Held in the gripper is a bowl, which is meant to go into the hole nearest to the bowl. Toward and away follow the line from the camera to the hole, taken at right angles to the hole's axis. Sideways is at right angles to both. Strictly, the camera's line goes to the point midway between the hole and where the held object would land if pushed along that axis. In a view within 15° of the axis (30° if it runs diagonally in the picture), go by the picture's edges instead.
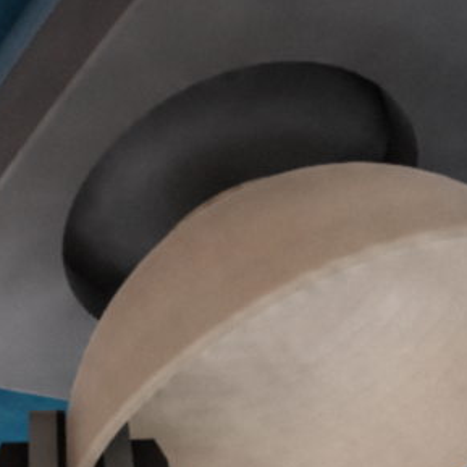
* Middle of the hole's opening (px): [251, 218]
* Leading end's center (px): [255, 262]
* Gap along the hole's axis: 1 mm
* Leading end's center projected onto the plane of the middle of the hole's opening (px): [253, 259]
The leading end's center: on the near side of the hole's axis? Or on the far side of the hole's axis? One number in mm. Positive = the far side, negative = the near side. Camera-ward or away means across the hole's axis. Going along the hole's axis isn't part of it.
+14
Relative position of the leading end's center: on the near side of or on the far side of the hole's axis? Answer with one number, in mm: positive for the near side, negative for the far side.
-14
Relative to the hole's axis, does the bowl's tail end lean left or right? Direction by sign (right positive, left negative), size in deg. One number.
+1
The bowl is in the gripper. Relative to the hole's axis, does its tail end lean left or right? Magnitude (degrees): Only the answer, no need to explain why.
Right, 1°
